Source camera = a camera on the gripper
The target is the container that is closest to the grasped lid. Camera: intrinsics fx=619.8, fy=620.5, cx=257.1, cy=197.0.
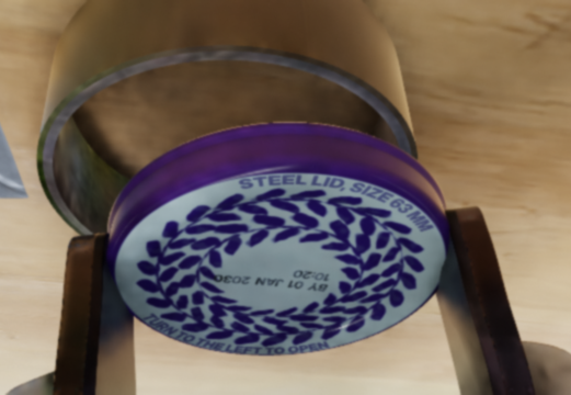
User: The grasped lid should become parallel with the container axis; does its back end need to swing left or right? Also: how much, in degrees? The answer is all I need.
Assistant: Left, 1 degree
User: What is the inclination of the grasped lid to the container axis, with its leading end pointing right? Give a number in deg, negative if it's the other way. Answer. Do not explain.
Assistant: -1
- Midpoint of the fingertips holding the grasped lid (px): [274, 207]
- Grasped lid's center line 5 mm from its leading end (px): [278, 263]
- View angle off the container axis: 54 degrees
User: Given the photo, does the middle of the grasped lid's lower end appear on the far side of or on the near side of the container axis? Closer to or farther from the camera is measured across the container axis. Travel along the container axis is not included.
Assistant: Near side
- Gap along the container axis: 17.3 mm
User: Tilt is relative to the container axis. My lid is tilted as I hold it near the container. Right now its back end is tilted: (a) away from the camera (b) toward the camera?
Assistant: b
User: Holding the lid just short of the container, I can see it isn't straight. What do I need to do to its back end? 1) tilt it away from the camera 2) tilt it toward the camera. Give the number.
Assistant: 1
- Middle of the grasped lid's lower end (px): [277, 242]
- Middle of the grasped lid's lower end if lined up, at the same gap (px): [229, 257]
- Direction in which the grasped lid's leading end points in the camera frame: [-0.04, -0.77, 0.64]
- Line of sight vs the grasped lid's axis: 54 degrees
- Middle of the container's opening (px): [230, 189]
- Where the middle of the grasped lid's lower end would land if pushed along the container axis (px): [274, 173]
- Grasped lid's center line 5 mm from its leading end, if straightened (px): [278, 264]
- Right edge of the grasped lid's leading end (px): [442, 236]
